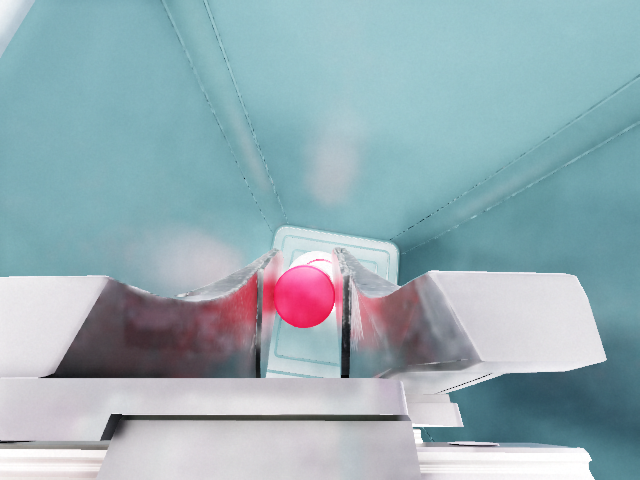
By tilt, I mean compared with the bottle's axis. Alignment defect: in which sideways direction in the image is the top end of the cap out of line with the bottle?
Left
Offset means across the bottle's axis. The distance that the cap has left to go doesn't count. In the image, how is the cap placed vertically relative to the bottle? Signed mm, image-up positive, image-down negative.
-10.0 mm
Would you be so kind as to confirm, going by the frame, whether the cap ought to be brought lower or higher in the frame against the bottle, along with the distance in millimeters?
Higher, 10.0 mm
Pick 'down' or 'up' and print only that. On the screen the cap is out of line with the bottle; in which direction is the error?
down
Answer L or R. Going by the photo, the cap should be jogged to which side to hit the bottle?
R
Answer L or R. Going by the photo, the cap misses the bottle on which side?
L
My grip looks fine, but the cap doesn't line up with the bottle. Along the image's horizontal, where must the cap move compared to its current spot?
To the right of it.
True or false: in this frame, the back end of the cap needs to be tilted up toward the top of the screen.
True
